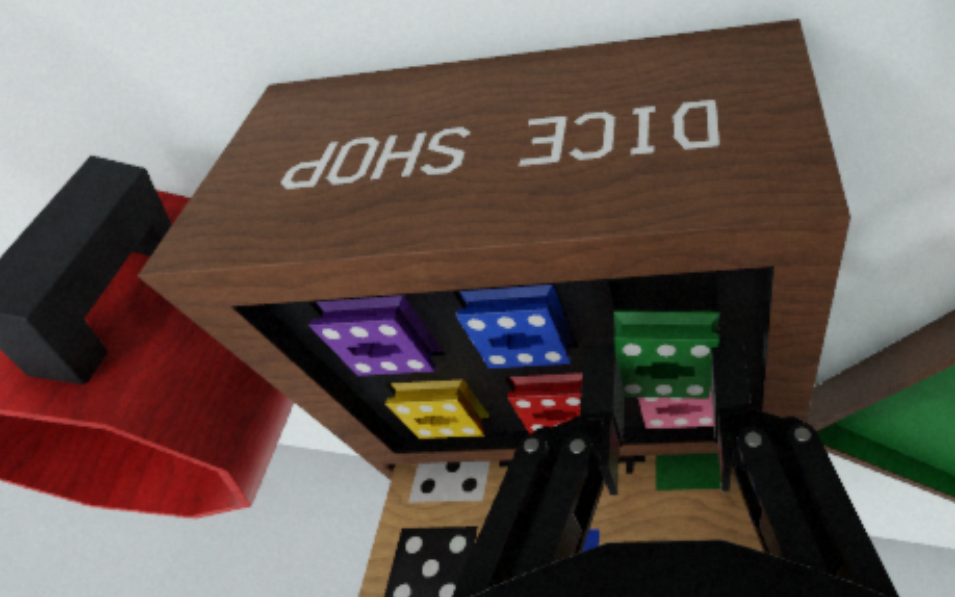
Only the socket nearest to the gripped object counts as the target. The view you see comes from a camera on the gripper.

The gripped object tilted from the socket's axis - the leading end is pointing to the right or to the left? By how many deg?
0°
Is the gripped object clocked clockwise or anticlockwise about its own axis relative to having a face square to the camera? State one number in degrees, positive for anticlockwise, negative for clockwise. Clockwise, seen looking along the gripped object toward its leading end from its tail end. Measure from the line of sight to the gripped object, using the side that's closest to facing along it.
-2
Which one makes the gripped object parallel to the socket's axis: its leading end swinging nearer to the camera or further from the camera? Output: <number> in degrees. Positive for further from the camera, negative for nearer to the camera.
-3
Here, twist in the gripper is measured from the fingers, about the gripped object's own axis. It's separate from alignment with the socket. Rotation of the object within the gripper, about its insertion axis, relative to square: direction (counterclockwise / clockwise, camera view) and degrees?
clockwise, 6°
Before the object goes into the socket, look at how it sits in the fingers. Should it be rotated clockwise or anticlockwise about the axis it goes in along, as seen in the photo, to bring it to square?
It should be rotated anticlockwise.
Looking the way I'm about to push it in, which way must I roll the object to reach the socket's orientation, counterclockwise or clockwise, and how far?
Counterclockwise, 8°.
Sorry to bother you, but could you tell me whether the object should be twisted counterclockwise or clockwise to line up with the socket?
Counterclockwise
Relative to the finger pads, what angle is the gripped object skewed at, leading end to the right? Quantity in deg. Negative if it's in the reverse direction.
0
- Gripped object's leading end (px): (664, 338)
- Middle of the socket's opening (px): (666, 311)
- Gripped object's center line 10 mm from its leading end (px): (665, 367)
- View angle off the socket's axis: 50°
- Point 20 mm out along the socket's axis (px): (666, 372)
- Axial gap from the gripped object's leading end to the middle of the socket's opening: 9 mm
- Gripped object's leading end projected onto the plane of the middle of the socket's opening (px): (664, 311)
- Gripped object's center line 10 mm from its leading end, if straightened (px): (664, 369)
